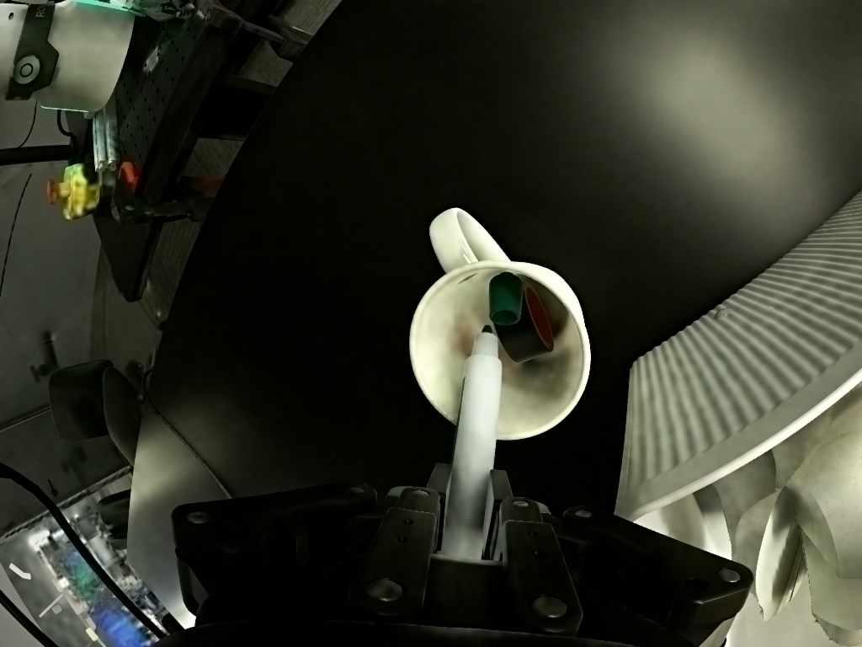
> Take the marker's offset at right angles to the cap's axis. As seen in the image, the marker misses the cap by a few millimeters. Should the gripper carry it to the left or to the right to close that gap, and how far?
To the right, 8.3 mm

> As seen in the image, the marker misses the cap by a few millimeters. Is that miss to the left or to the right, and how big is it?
To the left, 8.3 mm

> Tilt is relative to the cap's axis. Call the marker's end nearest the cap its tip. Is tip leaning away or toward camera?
away

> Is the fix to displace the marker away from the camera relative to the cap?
Yes

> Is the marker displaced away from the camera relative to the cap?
No
